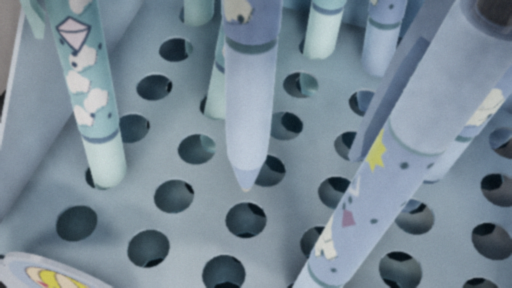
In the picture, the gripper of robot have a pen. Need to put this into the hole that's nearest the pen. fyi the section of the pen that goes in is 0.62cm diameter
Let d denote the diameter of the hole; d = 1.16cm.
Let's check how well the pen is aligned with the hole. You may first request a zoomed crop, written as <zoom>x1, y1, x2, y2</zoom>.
<zoom>170, 98, 360, 288</zoom>
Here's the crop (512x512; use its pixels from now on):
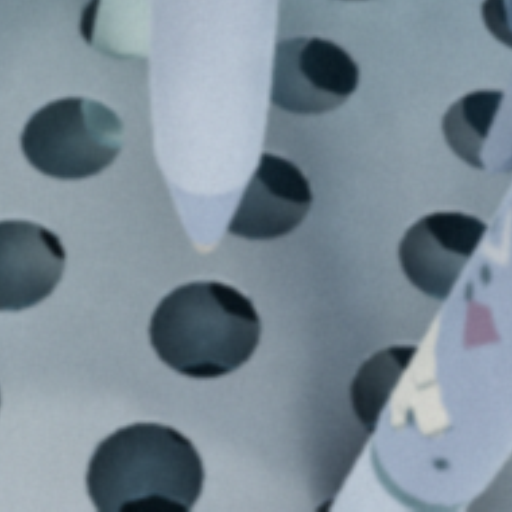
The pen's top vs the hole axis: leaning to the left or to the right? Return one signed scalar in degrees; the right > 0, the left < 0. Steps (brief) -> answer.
Lower end at [204, 243]
20 mm back along its center line: [210, 107]
If it were straight, that would be at [199, 128]
The difference has a component of 12.2 px to the right
At about 11.74 px/mm, that's 12.2 / 11.74 = 1.0 mm
Its top leans asin(1.0 / 20) = 3° that way, so its lower end points to the left
=> 3
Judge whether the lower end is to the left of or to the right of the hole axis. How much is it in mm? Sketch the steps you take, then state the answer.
Lower end at [204, 243], hole at [204, 326]
Gap along the axis ≈ 17.9 mm
Pushed straight in, it lands at [209, 326]
Its miss has a component of 4.4 px to the right
Scale that way ≈ 9.59 px/mm
Offset = 4.4 / 9.59 = 0.5 mm
=> right, 0.5 mm
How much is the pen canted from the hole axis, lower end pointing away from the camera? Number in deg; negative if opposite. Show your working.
If it were straight, the pen would be seen about 29° from end-on
It's seen about 36° from end-on
Its top leans 36 - 29 = 7° further from the camera, so its lower end points nearer to the camera
=> -7
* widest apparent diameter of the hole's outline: 112 px
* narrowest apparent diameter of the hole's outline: 101 px
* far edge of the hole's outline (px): [202, 276]
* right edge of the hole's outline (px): [261, 323]
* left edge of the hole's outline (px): [147, 329]
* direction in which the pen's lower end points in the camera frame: [-0.03, 0.64, 0.77]
